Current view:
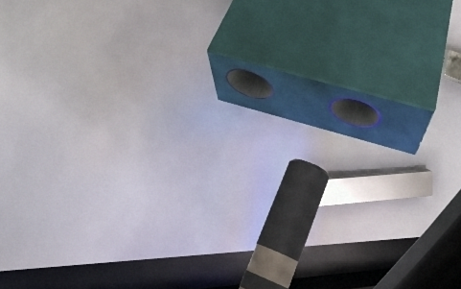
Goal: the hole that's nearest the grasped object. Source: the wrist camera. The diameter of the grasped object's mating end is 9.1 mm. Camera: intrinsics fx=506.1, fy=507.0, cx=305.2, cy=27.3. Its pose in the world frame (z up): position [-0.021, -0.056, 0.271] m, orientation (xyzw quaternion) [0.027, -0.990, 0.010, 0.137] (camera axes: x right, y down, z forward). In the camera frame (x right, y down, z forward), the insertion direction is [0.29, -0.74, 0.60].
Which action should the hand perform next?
Swing the grasped object's back end 4.0° right and 10.8° toward the camera, pivoting on its leading end. Move the grasped object 6.1 mm right and 1.8 mm toward the camera. Then guide it straight in.
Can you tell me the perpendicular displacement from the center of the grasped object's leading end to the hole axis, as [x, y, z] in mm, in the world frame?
[-5.2, 0.4, 3.6]
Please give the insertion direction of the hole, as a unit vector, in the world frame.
[-0.40, -0.78, -0.49]
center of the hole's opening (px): (354, 113)
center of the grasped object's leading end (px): (310, 166)
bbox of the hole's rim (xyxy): [331, 98, 379, 126]
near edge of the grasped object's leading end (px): (310, 162)
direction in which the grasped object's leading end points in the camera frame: [0.37, -0.82, 0.43]
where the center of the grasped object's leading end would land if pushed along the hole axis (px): (328, 108)
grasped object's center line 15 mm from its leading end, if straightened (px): (288, 236)
